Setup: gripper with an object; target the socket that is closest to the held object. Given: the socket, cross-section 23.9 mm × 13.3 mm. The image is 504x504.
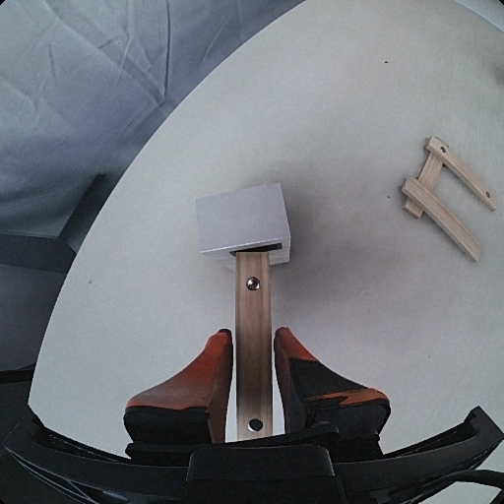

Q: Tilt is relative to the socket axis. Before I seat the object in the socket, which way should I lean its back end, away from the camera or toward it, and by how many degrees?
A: Away from the camera, by 9 degrees.
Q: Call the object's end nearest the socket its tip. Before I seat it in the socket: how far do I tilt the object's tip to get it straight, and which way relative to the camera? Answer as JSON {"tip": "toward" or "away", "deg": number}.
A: {"tip": "toward", "deg": 9}
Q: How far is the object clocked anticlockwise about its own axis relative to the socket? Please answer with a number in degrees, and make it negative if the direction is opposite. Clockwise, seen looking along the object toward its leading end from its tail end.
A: -11
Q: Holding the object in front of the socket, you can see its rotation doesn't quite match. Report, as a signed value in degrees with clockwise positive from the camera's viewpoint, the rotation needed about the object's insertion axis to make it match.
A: -11 degrees
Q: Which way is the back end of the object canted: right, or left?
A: It's canted left.
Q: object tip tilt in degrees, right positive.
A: 7
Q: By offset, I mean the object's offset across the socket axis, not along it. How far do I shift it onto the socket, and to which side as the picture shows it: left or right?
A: 3 mm to the right
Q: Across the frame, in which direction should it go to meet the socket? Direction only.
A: right
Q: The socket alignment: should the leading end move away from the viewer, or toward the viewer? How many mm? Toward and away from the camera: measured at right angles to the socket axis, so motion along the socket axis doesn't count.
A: Can't tell exactly from this view: probably between 3 mm toward and 8 mm away. A closer look or another angle would help.
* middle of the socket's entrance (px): (256, 250)
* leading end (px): (252, 254)
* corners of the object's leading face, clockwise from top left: (235, 251), (268, 251), (267, 256), (236, 256)
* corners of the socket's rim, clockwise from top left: (233, 251), (277, 243), (278, 248), (238, 255)
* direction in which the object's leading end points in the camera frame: [-0.01, -0.93, 0.36]
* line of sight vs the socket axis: 78°
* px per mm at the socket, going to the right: 1.8
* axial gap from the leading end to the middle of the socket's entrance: 2 mm
